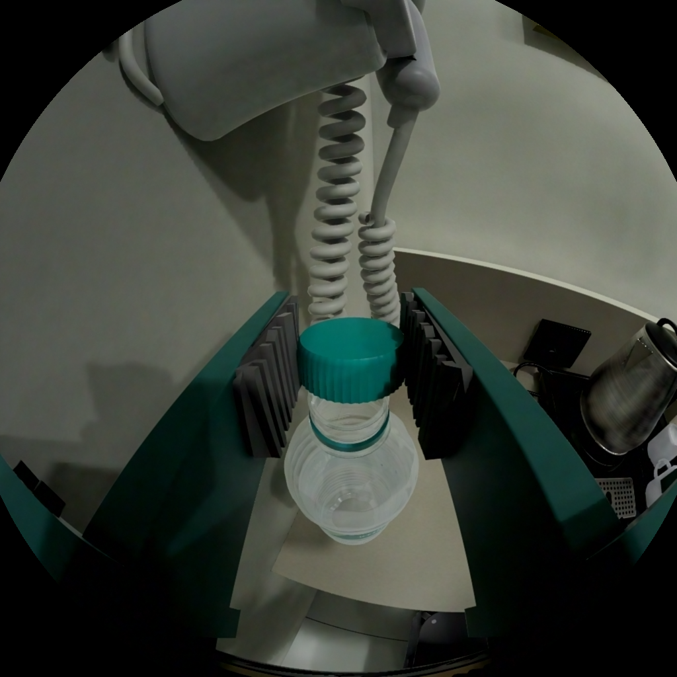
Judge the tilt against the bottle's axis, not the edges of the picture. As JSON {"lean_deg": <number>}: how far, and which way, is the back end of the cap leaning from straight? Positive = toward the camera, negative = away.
{"lean_deg": -18}

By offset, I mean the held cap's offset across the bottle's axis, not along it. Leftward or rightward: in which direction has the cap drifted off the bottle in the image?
Rightward

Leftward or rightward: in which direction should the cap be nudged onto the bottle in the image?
Leftward
